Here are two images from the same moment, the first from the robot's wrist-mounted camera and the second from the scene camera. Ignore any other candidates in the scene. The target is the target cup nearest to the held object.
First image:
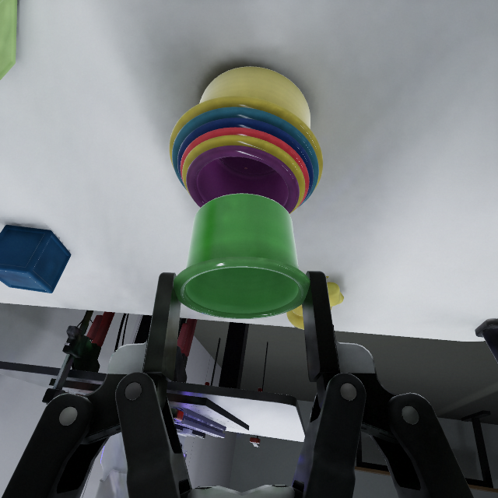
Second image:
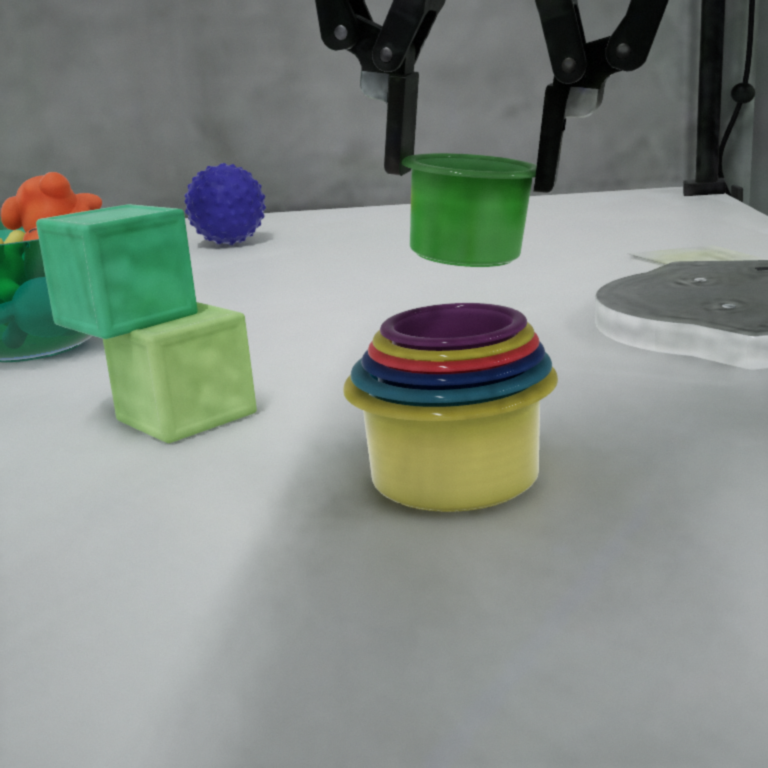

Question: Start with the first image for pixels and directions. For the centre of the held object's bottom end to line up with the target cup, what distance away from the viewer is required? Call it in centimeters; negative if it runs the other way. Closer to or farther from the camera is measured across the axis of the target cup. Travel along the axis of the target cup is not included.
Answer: 0.92

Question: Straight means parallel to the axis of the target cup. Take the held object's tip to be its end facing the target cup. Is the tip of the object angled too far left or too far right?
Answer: Too far left

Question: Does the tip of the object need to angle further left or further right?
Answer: Further right

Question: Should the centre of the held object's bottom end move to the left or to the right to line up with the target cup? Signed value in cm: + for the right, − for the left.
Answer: -0.32

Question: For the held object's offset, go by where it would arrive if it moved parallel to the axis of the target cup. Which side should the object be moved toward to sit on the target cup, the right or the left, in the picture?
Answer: left
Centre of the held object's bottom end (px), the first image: (242, 222)
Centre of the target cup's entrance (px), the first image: (241, 193)
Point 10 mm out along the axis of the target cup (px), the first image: (238, 208)
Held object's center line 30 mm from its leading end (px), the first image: (242, 280)
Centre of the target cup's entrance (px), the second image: (452, 319)
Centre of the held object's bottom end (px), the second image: (464, 255)
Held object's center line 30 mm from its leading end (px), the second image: (471, 180)
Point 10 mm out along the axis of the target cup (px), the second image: (451, 295)
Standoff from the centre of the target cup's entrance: 2.45 cm
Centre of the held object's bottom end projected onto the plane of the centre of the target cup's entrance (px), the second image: (467, 314)
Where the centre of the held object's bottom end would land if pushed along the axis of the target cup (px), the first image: (250, 183)
